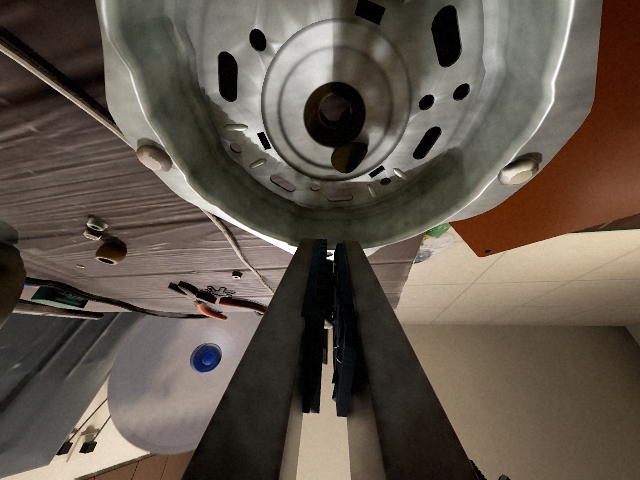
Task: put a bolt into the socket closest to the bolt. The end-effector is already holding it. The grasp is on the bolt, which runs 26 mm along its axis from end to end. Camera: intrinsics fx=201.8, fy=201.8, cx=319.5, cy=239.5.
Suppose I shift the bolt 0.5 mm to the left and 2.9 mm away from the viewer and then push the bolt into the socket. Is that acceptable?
No. Swing the bolt's back end 2 deg toward the viewer, pivoting on its leading end. Then make that move, and push it straight in.
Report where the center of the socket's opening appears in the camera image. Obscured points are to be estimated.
(327, 254)
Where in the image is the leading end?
(328, 260)
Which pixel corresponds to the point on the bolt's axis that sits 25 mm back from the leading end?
(326, 324)
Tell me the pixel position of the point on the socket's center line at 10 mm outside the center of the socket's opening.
(326, 275)
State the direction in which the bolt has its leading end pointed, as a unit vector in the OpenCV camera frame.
[0.06, -0.85, 0.53]
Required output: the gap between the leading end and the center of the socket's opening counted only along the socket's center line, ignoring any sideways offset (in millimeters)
4.7 mm
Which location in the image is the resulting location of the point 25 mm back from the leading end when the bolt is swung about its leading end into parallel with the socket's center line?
(326, 323)
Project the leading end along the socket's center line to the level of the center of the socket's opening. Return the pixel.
(328, 250)
